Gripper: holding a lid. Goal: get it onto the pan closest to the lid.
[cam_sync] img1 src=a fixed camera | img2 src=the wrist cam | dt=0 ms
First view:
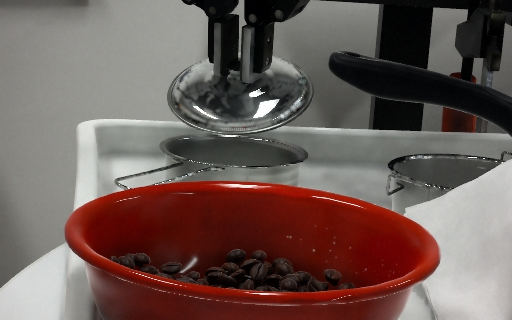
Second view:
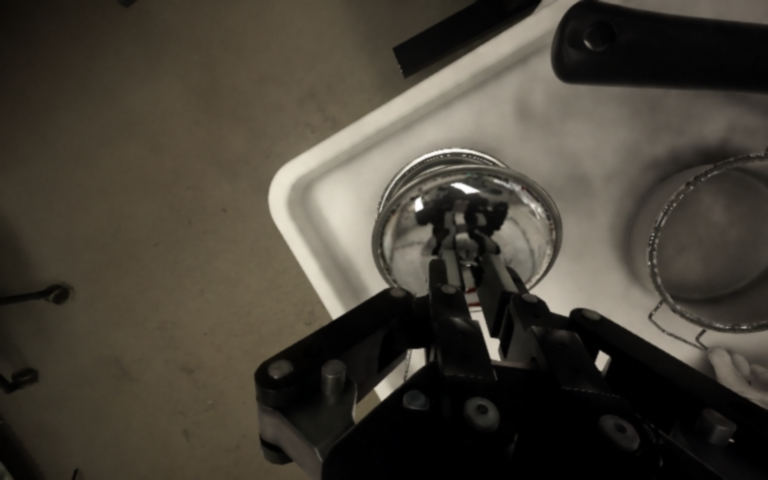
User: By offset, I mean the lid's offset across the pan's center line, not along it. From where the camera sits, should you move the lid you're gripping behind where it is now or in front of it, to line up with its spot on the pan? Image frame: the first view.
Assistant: Behind
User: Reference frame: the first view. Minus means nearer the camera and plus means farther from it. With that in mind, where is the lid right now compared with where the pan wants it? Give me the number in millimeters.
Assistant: -4 mm
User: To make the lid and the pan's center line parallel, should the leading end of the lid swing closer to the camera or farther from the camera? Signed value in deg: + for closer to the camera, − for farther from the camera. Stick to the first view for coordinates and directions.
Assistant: 24
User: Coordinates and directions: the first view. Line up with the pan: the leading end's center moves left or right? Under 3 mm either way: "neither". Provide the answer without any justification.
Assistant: neither
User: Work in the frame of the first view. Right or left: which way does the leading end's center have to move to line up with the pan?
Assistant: Left
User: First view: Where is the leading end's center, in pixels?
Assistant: (240, 94)
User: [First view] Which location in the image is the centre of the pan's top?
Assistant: (233, 148)
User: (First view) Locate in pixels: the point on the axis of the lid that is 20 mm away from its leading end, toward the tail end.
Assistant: (238, 68)
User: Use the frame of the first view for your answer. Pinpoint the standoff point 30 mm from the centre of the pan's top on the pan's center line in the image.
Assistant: (236, 104)
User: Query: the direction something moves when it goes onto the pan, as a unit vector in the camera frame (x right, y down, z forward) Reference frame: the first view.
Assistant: [-0.07, 0.97, 0.23]
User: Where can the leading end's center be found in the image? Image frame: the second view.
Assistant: (462, 248)
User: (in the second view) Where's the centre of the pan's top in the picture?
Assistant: (452, 229)
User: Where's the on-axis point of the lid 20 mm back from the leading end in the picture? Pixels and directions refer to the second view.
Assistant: (467, 273)
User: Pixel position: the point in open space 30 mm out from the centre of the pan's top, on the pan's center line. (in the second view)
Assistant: (455, 238)
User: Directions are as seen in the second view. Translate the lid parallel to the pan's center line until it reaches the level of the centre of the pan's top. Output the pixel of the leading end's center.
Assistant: (457, 234)
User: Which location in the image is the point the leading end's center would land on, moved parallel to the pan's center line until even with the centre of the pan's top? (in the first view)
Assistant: (236, 150)
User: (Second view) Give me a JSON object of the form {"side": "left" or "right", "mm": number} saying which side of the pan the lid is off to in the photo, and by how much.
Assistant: {"side": "right", "mm": 3}
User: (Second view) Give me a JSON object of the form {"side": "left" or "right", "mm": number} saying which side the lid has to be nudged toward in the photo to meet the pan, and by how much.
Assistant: {"side": "left", "mm": 3}
